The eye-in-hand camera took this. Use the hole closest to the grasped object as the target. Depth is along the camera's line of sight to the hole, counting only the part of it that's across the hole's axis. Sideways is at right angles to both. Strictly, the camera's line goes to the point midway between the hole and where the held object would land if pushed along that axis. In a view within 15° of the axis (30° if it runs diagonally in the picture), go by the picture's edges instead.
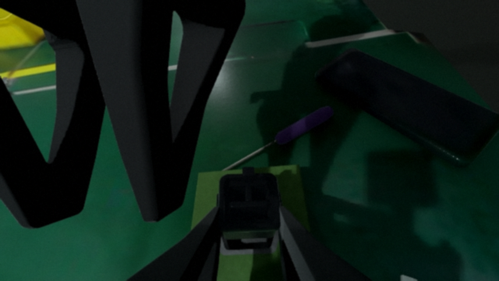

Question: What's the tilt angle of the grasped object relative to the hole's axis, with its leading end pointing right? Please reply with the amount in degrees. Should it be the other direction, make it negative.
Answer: -9

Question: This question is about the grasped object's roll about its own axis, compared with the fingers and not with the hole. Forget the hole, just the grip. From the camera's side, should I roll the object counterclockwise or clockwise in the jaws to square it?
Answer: clockwise

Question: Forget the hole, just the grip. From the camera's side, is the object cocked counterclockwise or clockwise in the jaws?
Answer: counterclockwise

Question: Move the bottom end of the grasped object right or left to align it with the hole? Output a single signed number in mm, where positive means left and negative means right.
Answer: +3.1

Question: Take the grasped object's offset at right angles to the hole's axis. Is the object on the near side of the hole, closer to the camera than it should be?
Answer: Yes

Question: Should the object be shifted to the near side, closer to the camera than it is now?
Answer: No
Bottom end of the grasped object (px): (248, 214)
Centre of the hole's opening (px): (247, 225)
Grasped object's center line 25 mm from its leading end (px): (249, 197)
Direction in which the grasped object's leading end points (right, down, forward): [-0.03, 0.60, 0.80]
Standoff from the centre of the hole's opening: 22.0 mm
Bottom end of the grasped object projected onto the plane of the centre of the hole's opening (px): (253, 225)
